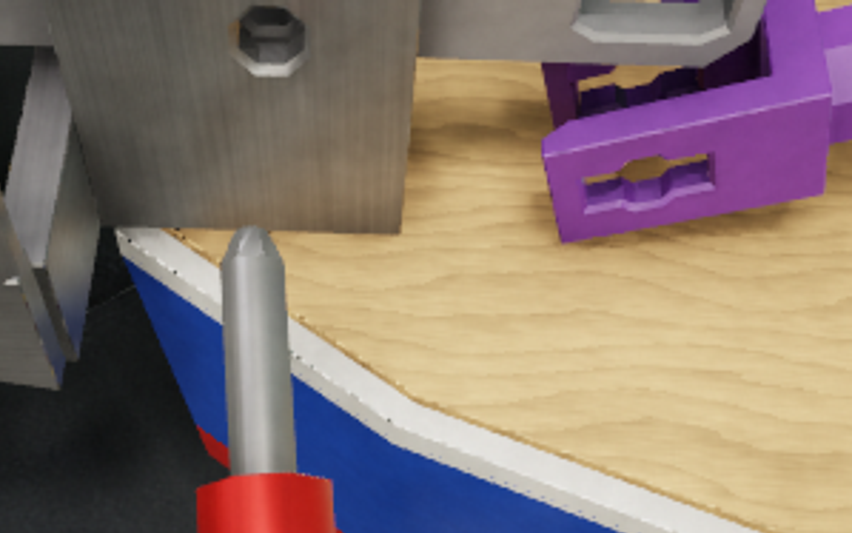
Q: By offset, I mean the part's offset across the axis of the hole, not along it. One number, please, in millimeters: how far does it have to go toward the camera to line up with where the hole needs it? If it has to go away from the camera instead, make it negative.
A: +2.3 mm
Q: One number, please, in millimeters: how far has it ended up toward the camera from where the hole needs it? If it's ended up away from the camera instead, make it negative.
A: -2.3 mm
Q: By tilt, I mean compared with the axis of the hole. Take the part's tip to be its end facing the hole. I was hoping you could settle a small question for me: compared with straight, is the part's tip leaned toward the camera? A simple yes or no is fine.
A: Yes
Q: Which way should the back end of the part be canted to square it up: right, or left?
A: It should be canted left.
